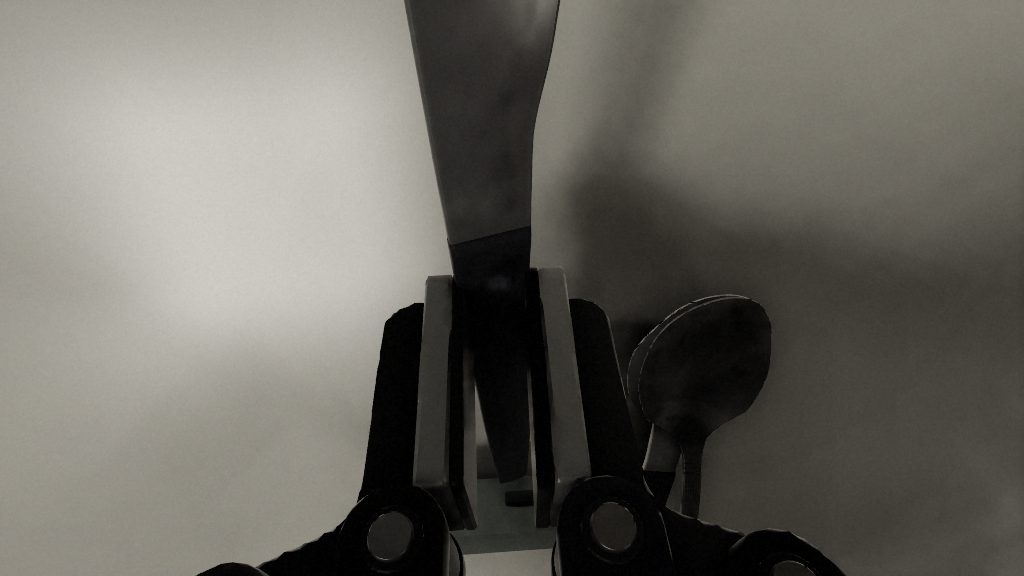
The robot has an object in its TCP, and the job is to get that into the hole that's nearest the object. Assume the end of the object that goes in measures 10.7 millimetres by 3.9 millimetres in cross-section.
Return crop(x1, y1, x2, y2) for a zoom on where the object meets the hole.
crop(450, 430, 550, 530)
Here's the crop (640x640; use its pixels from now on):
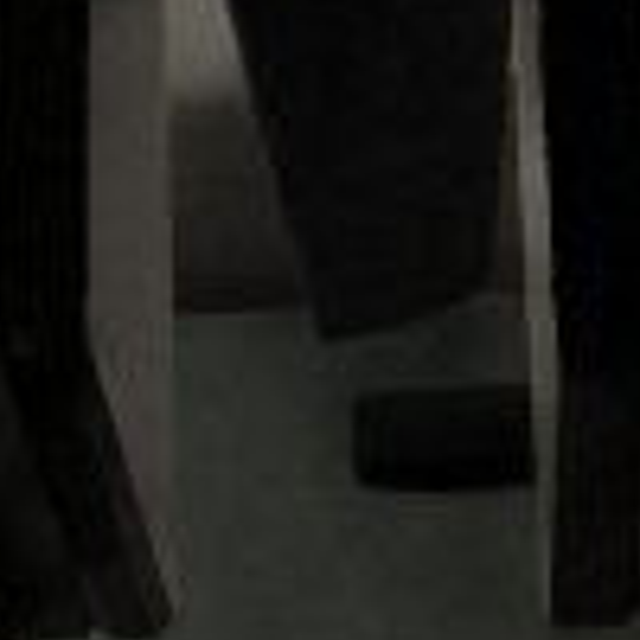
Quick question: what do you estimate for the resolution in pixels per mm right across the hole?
19.4
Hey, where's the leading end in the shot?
(400, 298)
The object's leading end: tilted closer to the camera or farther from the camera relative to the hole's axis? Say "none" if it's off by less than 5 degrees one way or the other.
none
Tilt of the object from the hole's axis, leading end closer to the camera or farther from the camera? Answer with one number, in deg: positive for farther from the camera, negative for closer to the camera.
0
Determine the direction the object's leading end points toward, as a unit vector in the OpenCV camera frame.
[0.03, 0.64, 0.76]
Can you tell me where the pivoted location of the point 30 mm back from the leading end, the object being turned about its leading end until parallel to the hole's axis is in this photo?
(383, 76)
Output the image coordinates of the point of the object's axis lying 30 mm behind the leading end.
(381, 73)
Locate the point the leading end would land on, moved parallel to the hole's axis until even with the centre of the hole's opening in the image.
(400, 303)
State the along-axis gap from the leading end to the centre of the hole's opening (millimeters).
1 mm
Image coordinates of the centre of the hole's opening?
(467, 438)
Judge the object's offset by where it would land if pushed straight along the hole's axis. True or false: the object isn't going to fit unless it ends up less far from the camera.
True
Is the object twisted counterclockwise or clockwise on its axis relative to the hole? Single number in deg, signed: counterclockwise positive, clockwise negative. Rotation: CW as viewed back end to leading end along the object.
14
